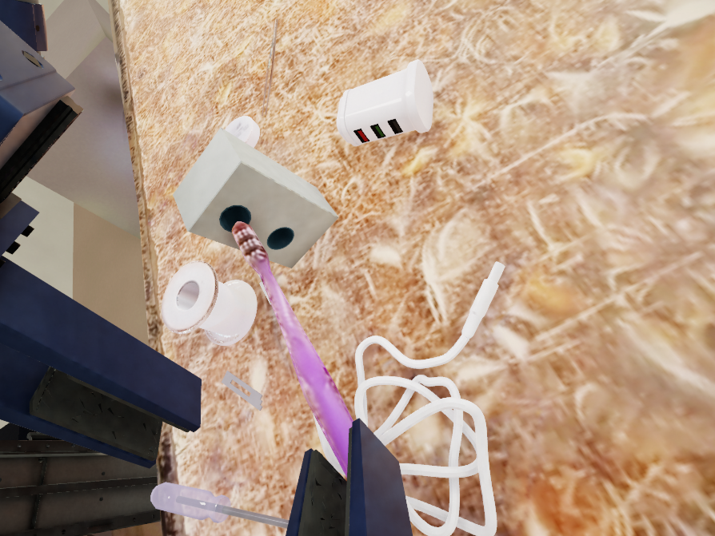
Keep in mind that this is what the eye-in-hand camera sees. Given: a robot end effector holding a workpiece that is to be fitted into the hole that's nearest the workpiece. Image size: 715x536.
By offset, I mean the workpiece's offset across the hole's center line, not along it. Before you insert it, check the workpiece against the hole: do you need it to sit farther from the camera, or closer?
Closer
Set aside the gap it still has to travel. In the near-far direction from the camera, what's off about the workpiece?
It's too far from the camera.
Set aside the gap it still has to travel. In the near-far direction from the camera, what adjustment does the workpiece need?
Move it nearer the camera.
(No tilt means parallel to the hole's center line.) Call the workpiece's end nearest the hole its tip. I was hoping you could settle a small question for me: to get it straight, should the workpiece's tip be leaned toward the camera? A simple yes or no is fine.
No
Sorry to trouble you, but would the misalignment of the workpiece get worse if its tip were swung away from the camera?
No
